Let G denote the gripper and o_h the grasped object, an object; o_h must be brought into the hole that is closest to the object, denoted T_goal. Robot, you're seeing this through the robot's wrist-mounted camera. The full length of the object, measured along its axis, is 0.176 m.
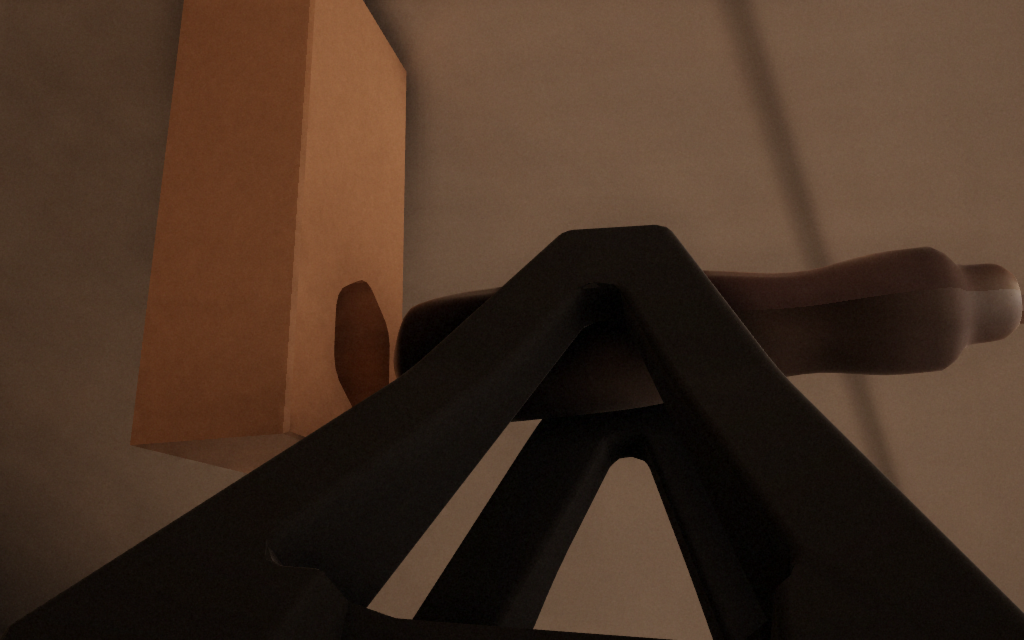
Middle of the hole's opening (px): (364,349)
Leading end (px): (401,366)
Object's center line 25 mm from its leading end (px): (579,346)
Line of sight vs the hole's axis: 67 degrees
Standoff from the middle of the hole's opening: 6.7 mm
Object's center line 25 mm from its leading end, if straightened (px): (579,350)
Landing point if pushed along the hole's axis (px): (356,370)
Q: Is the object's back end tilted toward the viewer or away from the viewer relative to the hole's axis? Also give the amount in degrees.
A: 1 degree away
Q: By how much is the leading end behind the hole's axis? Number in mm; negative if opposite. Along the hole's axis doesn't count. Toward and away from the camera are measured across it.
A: -3.6
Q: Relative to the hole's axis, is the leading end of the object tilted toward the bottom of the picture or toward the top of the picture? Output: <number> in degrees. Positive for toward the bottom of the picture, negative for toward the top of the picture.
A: 1
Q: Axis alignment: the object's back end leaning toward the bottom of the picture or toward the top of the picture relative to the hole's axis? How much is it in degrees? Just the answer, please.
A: 1 degree up
